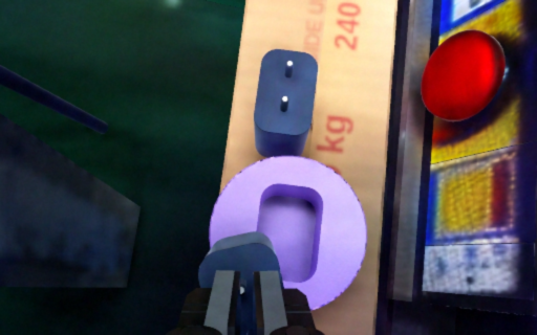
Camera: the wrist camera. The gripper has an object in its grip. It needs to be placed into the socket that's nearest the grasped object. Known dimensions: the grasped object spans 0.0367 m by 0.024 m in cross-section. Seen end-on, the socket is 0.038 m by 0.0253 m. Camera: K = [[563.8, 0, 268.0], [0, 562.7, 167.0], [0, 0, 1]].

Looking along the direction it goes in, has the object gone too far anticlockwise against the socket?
Yes
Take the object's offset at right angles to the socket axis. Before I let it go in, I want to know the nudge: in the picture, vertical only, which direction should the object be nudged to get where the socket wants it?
Up
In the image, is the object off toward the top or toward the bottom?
Bottom
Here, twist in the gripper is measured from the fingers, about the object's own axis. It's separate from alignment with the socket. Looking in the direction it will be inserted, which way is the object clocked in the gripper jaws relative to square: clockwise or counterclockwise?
Counterclockwise
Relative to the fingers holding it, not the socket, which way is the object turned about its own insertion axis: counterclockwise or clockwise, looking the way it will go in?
Counterclockwise
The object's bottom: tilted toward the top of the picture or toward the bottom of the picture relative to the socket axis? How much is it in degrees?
Up, 9.8°
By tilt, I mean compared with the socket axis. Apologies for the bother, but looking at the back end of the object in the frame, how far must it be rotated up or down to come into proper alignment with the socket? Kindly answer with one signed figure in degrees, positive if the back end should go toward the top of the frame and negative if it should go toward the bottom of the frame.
+9.8°
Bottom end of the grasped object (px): (248, 282)
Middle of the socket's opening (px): (288, 232)
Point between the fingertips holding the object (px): (246, 314)
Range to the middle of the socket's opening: 22.4 cm
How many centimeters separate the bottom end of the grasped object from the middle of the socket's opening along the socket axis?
Hard to tell when looking along the axis: about 0.00 to 2.30 cm. A look from the side would help.
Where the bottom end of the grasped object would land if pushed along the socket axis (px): (248, 282)
